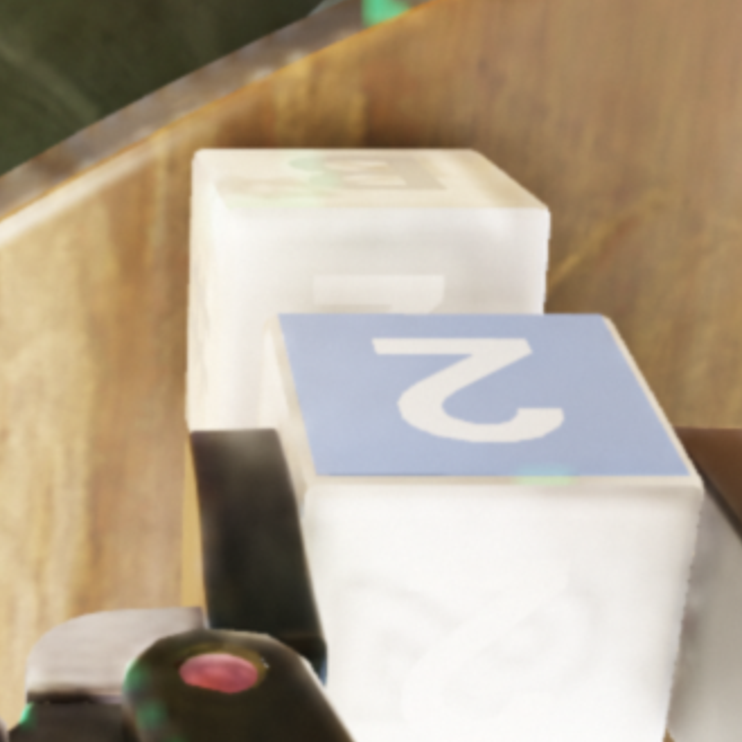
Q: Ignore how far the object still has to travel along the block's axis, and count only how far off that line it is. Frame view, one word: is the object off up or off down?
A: down

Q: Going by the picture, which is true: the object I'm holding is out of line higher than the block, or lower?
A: lower

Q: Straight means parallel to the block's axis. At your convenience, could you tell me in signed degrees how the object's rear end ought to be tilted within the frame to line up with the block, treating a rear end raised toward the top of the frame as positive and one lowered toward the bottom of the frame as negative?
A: +10.8°

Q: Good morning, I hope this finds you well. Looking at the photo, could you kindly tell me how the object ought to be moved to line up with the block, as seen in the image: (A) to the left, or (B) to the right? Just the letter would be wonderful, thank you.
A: A
